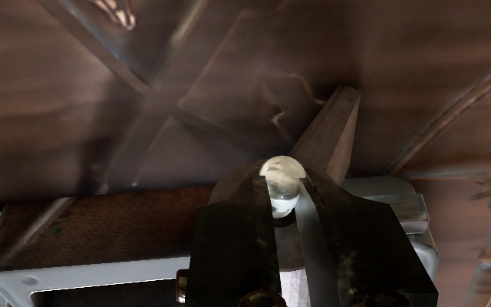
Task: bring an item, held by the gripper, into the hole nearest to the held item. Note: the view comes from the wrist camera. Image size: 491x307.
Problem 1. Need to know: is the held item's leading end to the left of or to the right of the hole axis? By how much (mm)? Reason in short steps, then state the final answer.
Leading end at (275, 201), hole at (277, 208)
Gap along the axis ≈ 2.9 mm
Pushed straight in, it lands at (275, 208)
Its miss has a component of 2.5 px to the left
Scale that way ≈ 4.06 px/mm
Offset = 2.5 / 4.06 = 0.6 mm
=> left, 0.6 mm
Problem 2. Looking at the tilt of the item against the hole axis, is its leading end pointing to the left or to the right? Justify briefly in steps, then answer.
Leading end at (275, 201)
20 mm back along its center line: (281, 180)
If it were straight, that would be at (277, 141)
The difference has a component of 5.4 px to the right
At about 4.66 px/mm, that's 5.4 / 4.66 = 1.2 mm
Its back end leans asin(1.2 / 20) = 3° that way, so its leading end points to the left
=> left
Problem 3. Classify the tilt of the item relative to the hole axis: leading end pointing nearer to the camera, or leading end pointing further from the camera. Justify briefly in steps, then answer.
If it were straight, the item would be seen about 40° from end-on
It's seen about 13° from end-on
Its back end leans 40 - 13 = 27° nearer to the camera, so its leading end points further from the camera
=> further
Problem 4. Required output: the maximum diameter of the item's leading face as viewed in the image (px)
37 px
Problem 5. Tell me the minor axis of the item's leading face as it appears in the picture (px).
35 px
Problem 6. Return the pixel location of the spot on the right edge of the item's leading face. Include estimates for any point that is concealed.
(294, 202)
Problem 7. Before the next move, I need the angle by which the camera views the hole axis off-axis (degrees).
40°
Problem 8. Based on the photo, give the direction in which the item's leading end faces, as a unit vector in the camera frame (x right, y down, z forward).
[-0.01, 0.29, 0.96]
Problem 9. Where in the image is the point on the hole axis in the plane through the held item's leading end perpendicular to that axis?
(278, 201)
